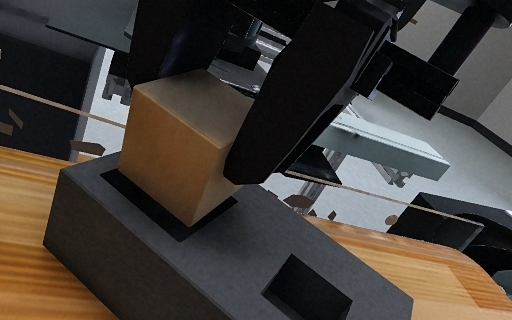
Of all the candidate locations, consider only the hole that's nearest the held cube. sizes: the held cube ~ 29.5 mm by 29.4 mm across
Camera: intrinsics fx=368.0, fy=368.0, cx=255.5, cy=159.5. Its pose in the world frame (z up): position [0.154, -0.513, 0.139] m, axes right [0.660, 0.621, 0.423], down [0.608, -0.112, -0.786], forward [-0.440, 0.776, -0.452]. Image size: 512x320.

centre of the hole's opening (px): (174, 189)
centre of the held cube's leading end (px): (184, 178)
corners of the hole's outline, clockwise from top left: (98, 174), (170, 149), (238, 201), (179, 243)
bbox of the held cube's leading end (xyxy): [116, 139, 244, 229]
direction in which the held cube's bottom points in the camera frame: [-0.35, 0.75, 0.56]
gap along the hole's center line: 3 mm
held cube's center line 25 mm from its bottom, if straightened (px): (213, 113)
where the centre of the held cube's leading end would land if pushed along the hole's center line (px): (180, 186)
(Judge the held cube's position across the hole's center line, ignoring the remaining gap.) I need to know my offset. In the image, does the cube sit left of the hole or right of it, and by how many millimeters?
Right of it, 2 mm
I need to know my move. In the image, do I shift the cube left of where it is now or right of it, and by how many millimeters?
Left of it, 2 mm
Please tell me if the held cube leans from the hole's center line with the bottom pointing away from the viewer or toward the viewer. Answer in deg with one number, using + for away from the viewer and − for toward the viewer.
7
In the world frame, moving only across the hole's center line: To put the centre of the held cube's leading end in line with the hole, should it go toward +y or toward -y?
-y
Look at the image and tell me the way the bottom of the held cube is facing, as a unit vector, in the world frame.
[-0.02, 0.13, -0.99]
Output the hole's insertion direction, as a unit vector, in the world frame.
[0.00, 0.00, -1.00]
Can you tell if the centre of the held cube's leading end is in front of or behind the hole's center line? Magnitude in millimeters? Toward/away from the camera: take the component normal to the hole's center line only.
behind, 3 mm
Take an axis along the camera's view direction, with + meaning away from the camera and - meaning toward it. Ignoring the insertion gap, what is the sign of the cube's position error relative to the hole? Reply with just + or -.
+
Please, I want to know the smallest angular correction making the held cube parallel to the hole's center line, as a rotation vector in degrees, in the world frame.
[-8, -1, 0]
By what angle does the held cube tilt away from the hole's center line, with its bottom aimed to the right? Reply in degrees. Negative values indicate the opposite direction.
4
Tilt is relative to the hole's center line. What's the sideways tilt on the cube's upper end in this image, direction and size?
Left, 4°
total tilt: 8°
